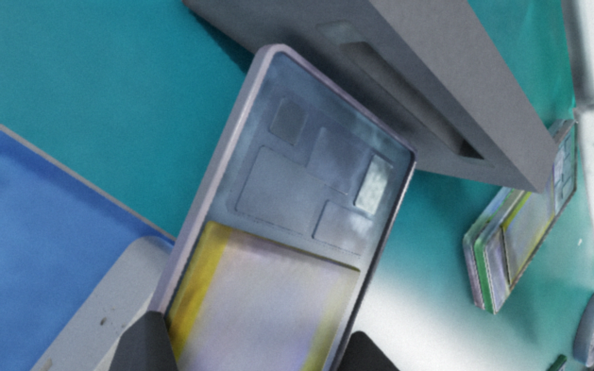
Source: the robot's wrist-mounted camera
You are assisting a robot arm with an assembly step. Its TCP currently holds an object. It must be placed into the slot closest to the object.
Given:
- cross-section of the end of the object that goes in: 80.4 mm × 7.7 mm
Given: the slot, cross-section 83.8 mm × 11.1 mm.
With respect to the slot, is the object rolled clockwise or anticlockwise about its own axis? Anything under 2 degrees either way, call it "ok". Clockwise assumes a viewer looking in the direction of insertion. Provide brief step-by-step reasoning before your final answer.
Across its leading end, its midline runs from [273, 39] to [412, 149]
Matched to the slot, that would run from [275, 39] to [411, 149]
So it's rolled about 1° anticlockwise
So: ok

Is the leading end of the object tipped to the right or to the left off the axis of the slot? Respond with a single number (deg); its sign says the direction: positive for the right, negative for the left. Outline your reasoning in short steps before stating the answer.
Leading end at [356, 105]
50 mm back along its center line: [300, 242]
If it were straight, that would be at [301, 242]
The difference has a component of 0.8 px to the left
At about 3.01 px/mm, that's 0.8 / 3.01 = 0.3 mm
Its tail end leans asin(0.3 / 50) = 0° that way
So: 0

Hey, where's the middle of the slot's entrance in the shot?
[424, 112]

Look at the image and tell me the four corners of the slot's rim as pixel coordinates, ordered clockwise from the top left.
[335, 44], [365, 40], [485, 159], [459, 155]

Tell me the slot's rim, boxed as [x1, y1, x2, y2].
[335, 40, 485, 159]

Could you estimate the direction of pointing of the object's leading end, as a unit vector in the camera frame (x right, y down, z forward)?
[0.38, -0.92, 0.07]

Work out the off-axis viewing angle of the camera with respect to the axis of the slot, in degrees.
70 degrees

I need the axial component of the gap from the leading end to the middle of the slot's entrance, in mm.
5.8 mm

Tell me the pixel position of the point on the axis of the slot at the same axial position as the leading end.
[418, 128]

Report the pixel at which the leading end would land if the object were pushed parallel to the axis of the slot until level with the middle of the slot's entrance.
[362, 89]

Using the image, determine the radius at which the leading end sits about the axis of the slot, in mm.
22.1 mm
